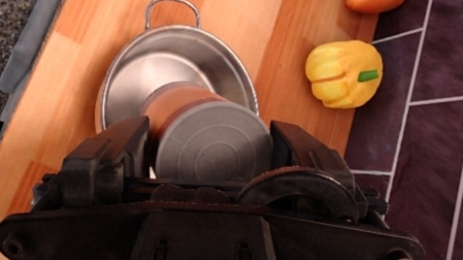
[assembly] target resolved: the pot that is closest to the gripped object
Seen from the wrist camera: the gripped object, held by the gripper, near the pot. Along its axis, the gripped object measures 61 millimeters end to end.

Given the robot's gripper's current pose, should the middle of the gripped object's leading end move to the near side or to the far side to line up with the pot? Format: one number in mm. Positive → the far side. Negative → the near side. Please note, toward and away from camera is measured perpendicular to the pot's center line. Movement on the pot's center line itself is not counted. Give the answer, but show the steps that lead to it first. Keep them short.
Leading end at (180, 125), pot at (190, 115)
Gap along the axis ≈ 10.1 mm
Pushed straight in, it lands at (171, 126)
Its miss has a component of 20.5 px to the near side
Scale that way ≈ 1.64 px/mm
Offset = 20.5 / 1.64 = 12.5 mm
So: 12.5

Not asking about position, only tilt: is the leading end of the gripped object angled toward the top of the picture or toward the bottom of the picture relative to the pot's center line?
Up

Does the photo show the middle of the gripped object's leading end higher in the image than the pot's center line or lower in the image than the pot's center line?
Lower

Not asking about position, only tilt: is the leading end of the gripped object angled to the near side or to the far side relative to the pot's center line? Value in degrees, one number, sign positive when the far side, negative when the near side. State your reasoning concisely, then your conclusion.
Leading end at (180, 125)
50 mm back along its center line: (208, 155)
If it were straight, that would be at (240, 116)
The difference has a component of 31.9 px to the near side
At about 2.14 px/mm, that's 31.9 / 2.14 = 14.9 mm
Its tail end leans asin(14.9 / 50) = 17° that way, so its leading end points to the far side
So: 17
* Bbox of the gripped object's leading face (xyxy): [136, 80, 222, 166]
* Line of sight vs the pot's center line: 30 degrees
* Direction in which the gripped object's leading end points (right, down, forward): [-0.26, -0.28, 0.92]
